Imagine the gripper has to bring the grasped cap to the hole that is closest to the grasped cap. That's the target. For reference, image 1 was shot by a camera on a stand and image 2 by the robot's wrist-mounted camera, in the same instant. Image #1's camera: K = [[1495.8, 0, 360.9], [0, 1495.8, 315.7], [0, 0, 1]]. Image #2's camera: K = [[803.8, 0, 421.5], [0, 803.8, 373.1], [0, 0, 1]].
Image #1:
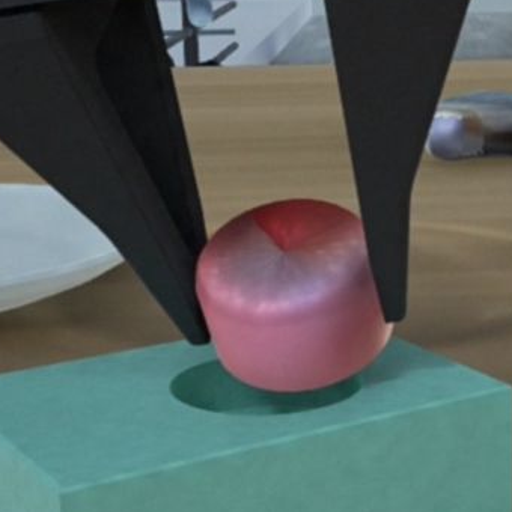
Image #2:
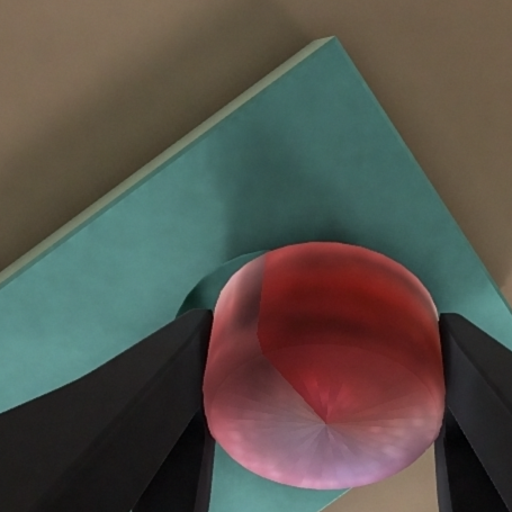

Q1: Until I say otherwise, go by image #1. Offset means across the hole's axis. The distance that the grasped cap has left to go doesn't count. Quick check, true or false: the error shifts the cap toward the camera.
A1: False

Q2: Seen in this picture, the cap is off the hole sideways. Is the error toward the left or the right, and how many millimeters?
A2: Toward the right, 7 mm

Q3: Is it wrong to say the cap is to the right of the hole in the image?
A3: No

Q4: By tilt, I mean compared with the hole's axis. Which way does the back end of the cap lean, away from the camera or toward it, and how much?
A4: Toward the camera, 25 degrees.

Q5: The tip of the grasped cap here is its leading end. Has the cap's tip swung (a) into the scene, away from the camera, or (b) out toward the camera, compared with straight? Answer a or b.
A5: a

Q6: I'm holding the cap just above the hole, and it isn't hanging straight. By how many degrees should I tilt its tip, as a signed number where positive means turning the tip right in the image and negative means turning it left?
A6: -10°

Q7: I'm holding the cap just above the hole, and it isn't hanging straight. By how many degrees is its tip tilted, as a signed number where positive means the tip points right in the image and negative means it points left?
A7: 10°

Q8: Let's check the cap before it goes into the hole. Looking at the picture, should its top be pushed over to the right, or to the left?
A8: Right
